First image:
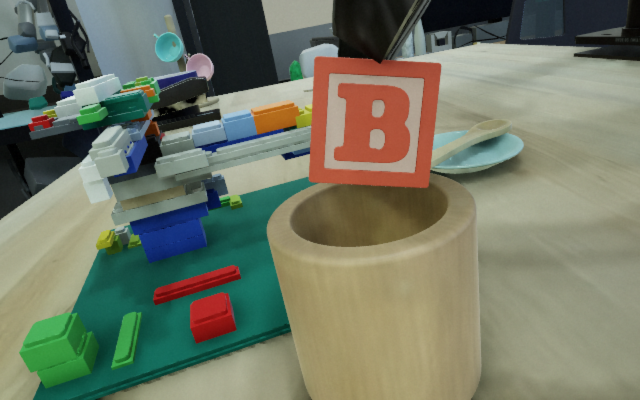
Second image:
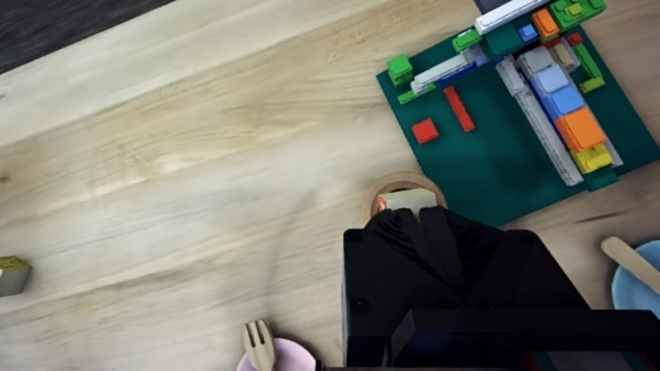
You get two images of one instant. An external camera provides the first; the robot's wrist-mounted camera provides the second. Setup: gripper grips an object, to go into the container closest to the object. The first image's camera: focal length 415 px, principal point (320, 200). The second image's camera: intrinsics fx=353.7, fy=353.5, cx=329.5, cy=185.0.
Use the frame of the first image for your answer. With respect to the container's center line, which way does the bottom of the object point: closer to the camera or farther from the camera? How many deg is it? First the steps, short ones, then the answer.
If it were straight, the object would be seen about 70° from end-on
It's seen about 82° from end-on
Its back end leans 82 - 70 = 12° farther from the camera, so its bottom points closer to the camera
So: closer, 12°

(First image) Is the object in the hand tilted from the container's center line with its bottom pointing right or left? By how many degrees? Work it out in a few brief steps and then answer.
Bottom at (362, 175)
20 mm back along its center line: (367, 101)
If it were straight, that would be at (351, 103)
The difference has a component of 16.4 px right
At about 3.86 px/mm, that's 16.4 / 3.86 = 4.2 mm
Its back end leans asin(4.2 / 20) = 12° that way, so its bottom points left
So: left, 12°
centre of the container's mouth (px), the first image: (366, 205)
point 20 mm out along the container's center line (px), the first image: (356, 137)
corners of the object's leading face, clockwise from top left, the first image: (310, 166), (403, 170), (428, 188), (308, 182)
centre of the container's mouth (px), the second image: (403, 213)
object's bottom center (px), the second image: (403, 212)
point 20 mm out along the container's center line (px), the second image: (403, 212)
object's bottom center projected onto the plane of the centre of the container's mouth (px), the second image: (403, 213)
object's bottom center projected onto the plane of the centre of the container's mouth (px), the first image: (366, 205)
